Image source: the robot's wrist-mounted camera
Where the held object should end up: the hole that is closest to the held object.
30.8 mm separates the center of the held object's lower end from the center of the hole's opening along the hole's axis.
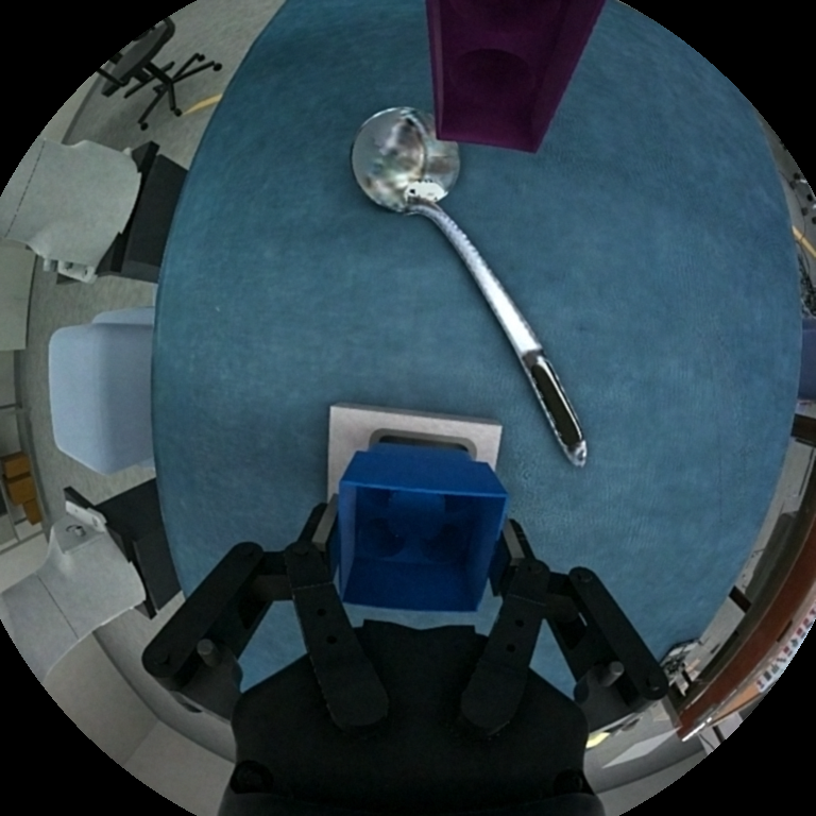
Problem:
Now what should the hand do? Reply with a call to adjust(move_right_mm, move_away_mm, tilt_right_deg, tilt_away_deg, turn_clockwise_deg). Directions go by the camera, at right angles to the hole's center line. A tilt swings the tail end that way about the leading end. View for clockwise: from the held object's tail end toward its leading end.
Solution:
adjust(0.2, 5.3, -6, 0, 0)

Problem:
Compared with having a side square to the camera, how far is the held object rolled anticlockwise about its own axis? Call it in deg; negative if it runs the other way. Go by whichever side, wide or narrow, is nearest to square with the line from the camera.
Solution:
-7

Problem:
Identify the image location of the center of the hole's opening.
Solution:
x=418, y=483

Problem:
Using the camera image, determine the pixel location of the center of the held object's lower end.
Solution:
x=415, y=496

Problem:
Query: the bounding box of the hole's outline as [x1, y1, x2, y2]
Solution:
[370, 433, 471, 528]

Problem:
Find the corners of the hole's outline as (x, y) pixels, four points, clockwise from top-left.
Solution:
x=376, y=433, x=471, y=444, x=457, y=528, x=370, y=517

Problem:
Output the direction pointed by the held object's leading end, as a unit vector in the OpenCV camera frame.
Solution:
[0.01, -0.18, 0.98]

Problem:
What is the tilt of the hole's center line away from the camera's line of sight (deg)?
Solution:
23°

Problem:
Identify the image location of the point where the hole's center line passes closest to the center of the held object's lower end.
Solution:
x=414, y=504

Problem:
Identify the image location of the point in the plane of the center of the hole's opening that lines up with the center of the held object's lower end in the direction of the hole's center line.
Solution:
x=419, y=476
